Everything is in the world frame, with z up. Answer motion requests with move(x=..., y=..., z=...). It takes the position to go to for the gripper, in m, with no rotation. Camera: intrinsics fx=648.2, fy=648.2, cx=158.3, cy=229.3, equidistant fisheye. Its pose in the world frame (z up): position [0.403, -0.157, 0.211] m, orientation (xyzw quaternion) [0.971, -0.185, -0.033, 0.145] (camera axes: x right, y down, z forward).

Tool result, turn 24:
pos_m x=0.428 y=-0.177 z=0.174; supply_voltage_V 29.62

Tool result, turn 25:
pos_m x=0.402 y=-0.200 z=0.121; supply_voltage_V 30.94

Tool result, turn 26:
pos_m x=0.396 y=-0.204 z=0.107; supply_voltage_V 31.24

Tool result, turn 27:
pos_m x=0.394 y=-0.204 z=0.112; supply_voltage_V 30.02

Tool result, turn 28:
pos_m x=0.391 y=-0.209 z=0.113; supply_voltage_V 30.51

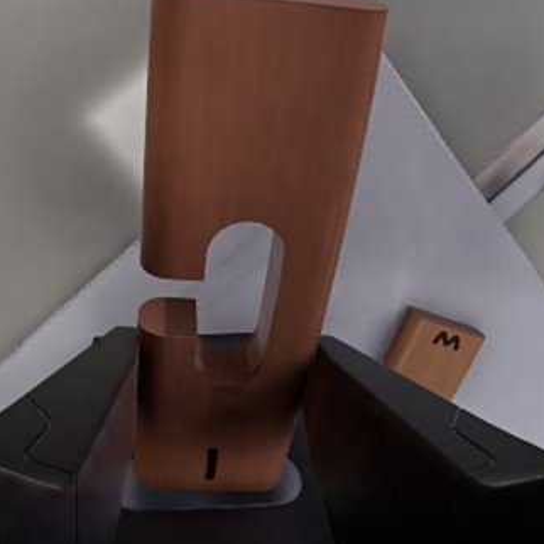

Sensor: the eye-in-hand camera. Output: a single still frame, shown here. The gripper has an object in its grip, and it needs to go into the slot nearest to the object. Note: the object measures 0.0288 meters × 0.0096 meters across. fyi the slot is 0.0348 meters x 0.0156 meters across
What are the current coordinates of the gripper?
x=0.391 y=-0.209 z=0.113
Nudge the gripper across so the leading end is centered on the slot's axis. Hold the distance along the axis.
move(x=0.391, y=-0.209, z=0.111)
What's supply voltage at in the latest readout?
30.51 V
